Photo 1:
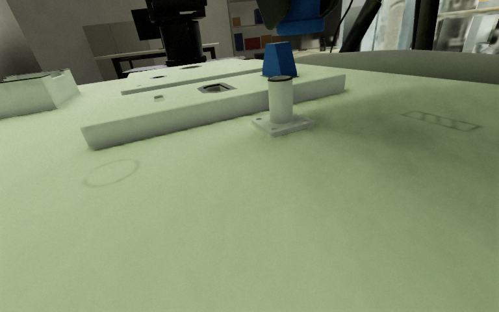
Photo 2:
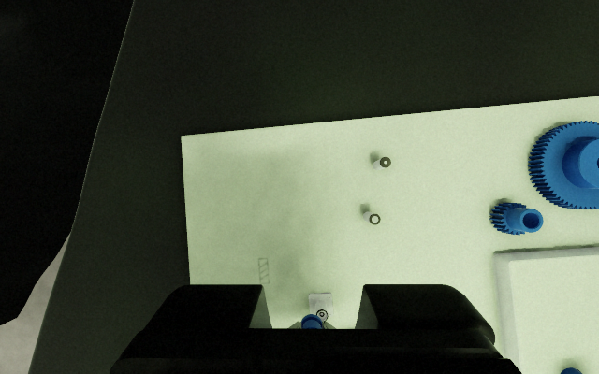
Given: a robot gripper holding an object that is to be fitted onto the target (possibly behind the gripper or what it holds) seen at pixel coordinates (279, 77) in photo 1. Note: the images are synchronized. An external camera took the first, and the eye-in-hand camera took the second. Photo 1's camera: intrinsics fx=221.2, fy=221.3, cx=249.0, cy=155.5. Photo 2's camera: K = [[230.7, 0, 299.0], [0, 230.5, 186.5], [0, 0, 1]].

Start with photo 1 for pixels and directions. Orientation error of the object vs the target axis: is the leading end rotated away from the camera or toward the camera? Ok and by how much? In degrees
Away, 2°

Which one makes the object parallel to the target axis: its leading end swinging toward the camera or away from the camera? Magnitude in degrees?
Toward, 2°

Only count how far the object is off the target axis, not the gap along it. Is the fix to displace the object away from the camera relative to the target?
No

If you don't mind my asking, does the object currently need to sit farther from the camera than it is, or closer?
closer

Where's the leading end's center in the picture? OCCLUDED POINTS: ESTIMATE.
[299, 33]

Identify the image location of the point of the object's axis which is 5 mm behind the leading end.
[300, 14]

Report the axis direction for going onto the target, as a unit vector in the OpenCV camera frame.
[0.10, 0.87, 0.48]

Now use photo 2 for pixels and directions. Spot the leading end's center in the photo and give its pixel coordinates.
[311, 325]

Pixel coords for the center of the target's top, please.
[322, 316]

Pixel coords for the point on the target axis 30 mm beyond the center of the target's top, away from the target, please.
[324, 344]

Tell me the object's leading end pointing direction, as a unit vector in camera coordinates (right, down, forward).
[0.04, 0.06, 1.00]

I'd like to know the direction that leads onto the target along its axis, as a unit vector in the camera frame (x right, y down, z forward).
[0.05, 0.03, 1.00]

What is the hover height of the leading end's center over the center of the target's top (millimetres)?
12.4 mm

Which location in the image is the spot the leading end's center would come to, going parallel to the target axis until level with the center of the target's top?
[311, 315]

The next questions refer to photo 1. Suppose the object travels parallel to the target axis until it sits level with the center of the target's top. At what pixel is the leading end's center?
[299, 74]

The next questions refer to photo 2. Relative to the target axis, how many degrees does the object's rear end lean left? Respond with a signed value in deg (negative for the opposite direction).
0
